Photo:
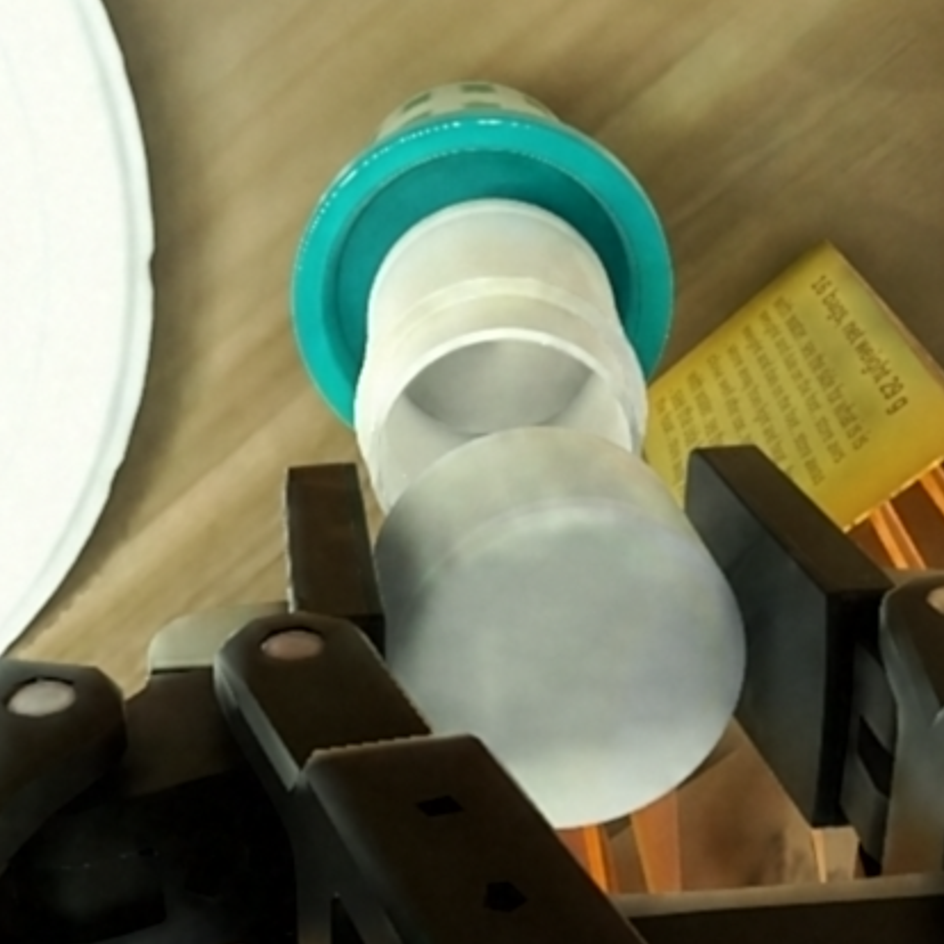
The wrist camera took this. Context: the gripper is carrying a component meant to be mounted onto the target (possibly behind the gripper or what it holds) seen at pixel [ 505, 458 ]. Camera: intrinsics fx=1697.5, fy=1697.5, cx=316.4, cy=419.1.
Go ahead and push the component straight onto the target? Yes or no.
No. Tilt the component's tail end 7° left, pivoting on its leading end. Move the component 0.7 mm left and 5.0 mm closer to the camera. Then guide it straight on.
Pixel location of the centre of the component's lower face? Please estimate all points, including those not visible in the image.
(529, 579)
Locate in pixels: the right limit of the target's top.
(644, 440)
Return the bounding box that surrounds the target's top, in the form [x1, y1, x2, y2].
[368, 330, 642, 580]
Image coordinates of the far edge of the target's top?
(522, 579)
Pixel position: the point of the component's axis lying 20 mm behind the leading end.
(572, 679)
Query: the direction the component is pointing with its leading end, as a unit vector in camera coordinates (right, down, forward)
[-0.07, -0.35, 0.93]
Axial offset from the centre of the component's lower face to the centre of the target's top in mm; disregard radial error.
18.7 mm
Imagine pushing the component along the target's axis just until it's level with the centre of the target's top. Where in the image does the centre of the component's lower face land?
(518, 499)
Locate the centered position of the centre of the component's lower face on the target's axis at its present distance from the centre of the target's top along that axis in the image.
(515, 536)
